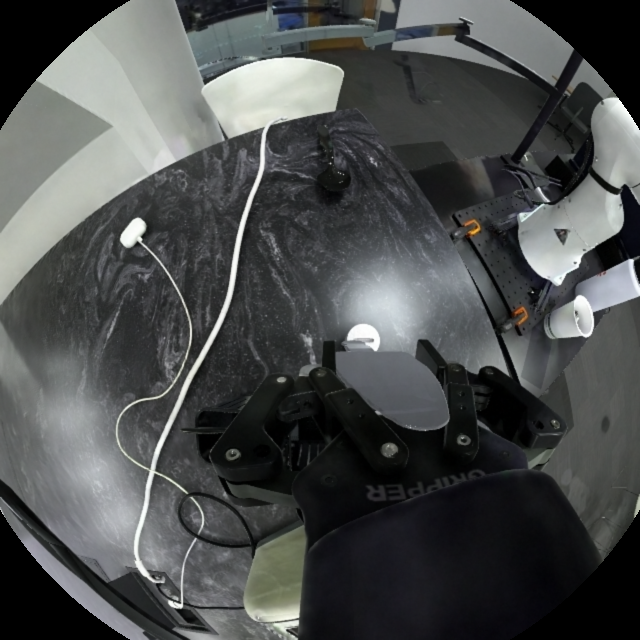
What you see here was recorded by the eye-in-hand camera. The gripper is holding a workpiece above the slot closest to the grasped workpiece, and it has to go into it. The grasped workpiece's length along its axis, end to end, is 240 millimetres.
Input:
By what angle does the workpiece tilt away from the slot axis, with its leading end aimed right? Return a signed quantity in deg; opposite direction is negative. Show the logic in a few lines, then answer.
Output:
Leading end at (351, 341)
50 mm back along its center line: (357, 346)
If it were straight, that would be at (357, 335)
The difference has a component of 0.7 px left
At about 0.96 px/mm, that's 0.7 / 0.96 = 0.7 mm
Its tail end leans asin(0.7 / 50) = 1° that way, so its leading end points right
=> 1
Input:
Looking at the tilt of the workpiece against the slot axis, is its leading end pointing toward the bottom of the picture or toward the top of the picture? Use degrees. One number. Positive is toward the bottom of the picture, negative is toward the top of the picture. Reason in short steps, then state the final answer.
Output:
Leading end at (351, 341)
50 mm back along its center line: (357, 346)
If it were straight, that would be at (357, 335)
The difference has a component of 10.4 px toward the bottom of the picture
At about 0.97 px/mm, that's 10.4 / 0.97 = 10.7 mm
Its tail end leans asin(10.7 / 50) = 12° that way, so its leading end points toward the top of the picture
=> -12
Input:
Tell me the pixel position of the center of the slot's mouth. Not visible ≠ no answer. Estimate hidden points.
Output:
(363, 340)
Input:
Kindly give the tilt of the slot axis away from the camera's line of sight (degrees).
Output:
12
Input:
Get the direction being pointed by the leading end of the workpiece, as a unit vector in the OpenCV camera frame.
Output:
[0.01, -0.02, 1.00]
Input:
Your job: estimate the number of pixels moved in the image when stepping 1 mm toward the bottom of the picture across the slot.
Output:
0.8
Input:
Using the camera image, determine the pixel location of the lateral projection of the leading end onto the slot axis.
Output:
(363, 340)
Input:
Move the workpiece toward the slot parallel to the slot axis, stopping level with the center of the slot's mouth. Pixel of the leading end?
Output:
(351, 341)
